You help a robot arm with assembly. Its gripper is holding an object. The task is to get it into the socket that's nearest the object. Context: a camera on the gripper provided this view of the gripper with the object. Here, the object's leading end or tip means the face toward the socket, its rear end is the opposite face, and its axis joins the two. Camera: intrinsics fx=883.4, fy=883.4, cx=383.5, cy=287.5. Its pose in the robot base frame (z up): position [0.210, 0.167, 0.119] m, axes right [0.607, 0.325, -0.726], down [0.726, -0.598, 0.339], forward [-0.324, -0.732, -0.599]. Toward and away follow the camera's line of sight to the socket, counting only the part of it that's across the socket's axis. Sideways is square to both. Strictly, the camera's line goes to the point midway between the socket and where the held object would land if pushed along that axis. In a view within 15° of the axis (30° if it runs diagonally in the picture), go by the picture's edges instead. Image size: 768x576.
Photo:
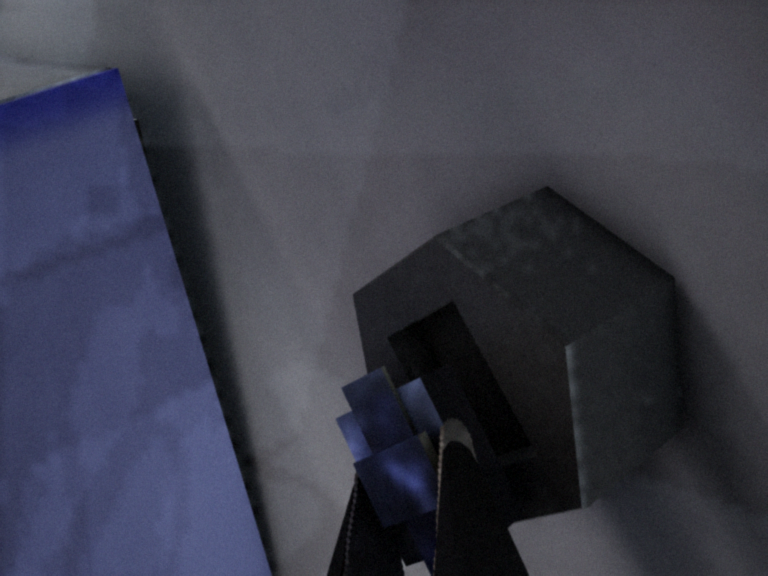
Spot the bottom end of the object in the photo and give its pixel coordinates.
[441, 455]
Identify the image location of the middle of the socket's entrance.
[457, 393]
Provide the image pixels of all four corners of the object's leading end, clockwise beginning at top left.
[366, 403], [449, 362], [524, 513], [434, 543]
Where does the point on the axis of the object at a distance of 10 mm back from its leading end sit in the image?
[408, 477]
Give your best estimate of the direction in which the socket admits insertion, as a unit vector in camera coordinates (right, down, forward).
[0.73, -0.34, 0.60]
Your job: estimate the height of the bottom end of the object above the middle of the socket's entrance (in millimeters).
4.2 mm
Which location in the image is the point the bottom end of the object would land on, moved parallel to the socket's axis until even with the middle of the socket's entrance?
[459, 444]
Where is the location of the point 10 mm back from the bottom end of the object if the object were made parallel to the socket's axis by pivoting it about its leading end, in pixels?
[398, 484]
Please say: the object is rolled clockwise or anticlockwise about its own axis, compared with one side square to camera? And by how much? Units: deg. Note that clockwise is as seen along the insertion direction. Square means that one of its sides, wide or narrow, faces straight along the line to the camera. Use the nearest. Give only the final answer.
Clockwise, 9°
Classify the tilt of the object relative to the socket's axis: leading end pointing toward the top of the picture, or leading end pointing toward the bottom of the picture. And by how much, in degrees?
Down, 1°
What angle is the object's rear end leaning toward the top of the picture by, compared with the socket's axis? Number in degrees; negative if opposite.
1
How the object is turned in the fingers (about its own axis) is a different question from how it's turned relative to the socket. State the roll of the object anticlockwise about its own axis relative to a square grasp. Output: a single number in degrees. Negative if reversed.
-1
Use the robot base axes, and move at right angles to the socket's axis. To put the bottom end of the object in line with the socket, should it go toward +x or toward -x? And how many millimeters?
-x, 5.5 mm
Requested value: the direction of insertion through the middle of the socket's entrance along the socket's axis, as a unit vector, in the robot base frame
[0.00, 0.00, -1.00]
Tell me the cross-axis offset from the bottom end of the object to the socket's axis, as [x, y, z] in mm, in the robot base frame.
[-5.5, 8.4, 0.0]
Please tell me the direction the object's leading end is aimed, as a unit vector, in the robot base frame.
[-0.05, -0.30, -0.95]
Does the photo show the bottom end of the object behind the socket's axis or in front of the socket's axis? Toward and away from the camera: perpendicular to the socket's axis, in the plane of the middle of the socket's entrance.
Behind
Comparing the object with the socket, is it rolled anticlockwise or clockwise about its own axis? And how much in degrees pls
0°
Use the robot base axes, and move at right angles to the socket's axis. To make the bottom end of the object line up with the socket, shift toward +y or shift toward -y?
+y
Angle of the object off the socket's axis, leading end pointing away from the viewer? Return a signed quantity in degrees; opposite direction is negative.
18
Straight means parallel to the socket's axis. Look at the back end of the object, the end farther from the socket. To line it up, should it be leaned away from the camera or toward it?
Away
